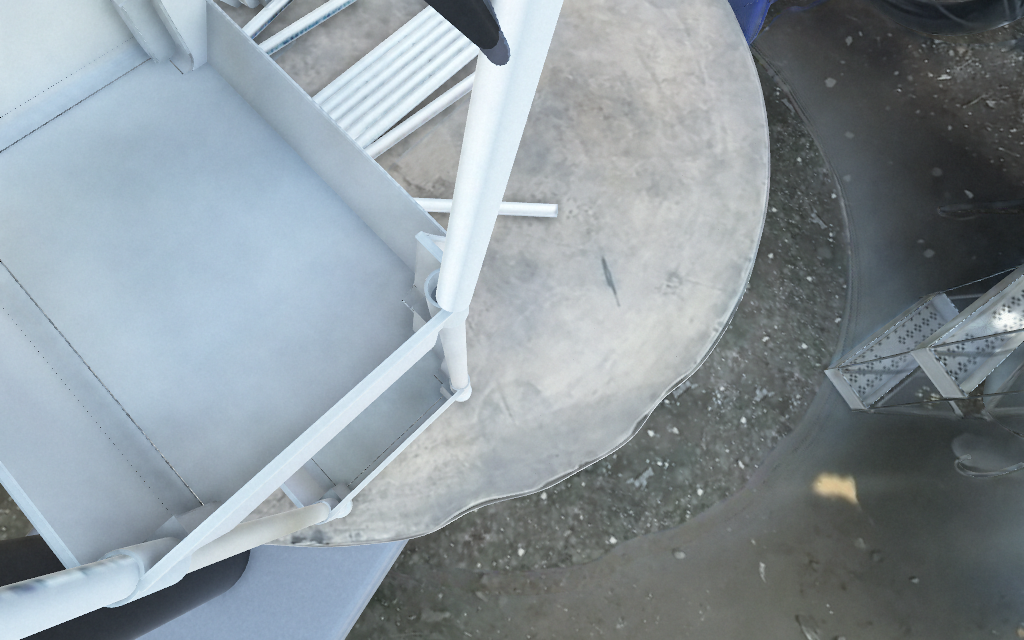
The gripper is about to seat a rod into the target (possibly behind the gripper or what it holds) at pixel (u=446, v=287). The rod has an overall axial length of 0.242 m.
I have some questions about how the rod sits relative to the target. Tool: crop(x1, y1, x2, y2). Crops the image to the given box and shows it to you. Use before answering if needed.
crop(400, 230, 550, 380)
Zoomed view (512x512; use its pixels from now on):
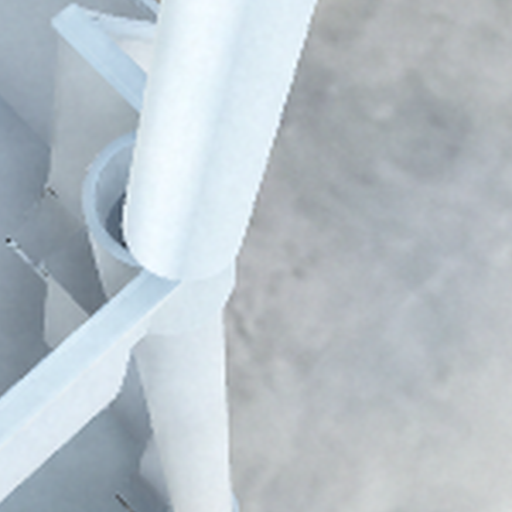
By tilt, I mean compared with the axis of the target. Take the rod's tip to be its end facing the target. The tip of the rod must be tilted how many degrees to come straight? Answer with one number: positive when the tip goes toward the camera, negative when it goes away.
-10°
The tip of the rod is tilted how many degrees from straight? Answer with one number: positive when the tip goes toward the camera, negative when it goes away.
+10°
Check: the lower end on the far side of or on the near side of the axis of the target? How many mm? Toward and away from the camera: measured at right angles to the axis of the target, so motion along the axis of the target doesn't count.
5.6 mm to the near side
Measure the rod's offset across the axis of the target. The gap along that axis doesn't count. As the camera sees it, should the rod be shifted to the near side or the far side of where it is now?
the far side
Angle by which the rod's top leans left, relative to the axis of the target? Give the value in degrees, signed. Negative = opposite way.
-10
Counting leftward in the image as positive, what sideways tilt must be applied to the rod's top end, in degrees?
10°
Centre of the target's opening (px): (158, 196)
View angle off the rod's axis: 29 deg
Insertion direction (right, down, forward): [-0.07, 0.26, 0.96]
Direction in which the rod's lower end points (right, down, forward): [-0.21, 0.43, 0.88]
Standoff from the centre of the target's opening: 3.9 mm
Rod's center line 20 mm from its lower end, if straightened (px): (176, 171)
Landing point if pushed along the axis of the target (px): (183, 238)
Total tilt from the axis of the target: 14 deg
